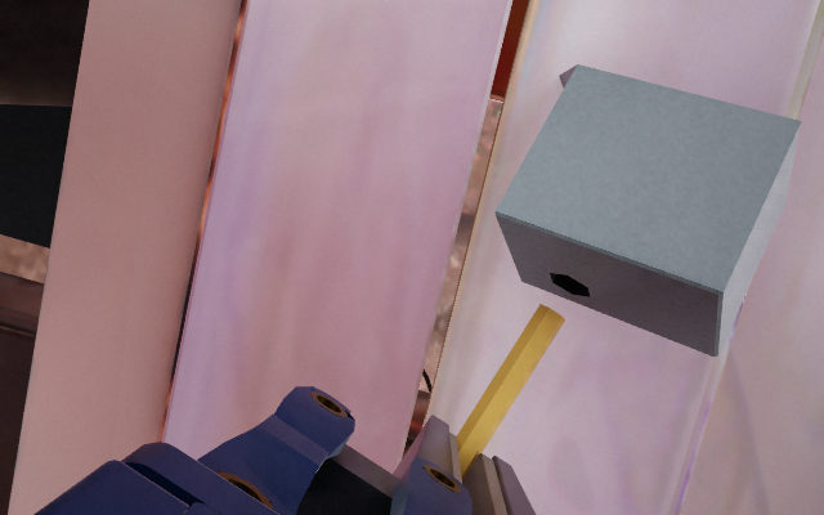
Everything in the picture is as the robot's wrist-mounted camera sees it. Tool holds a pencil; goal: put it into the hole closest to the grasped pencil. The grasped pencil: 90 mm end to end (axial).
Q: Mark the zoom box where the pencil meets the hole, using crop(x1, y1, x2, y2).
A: crop(450, 230, 660, 440)
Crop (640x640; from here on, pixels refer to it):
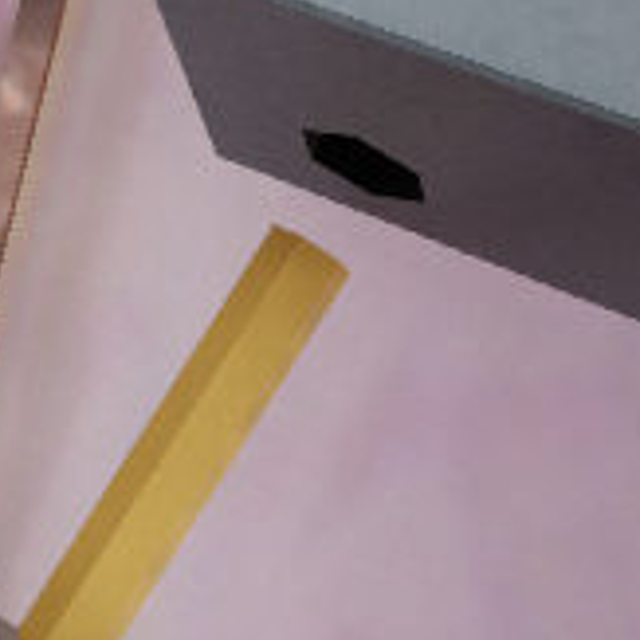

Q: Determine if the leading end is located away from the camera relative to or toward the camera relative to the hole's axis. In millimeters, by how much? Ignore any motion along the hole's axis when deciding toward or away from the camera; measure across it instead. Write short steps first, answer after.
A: Leading end at [312, 248], hole at [363, 166]
Gap along the axis ≈ 6.1 mm
Pushed straight in, it lands at [350, 174]
Its miss has a component of 12.8 px away from the camera
Scale that way ≈ 4.79 px/mm
Offset = 12.8 / 4.79 = 2.7 mm
Answer: 2.7 mm away

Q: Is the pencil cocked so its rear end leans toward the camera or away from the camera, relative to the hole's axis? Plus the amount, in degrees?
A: 11 deg away
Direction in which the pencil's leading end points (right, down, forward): [0.54, -0.84, 0.08]
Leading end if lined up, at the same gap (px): [324, 241]
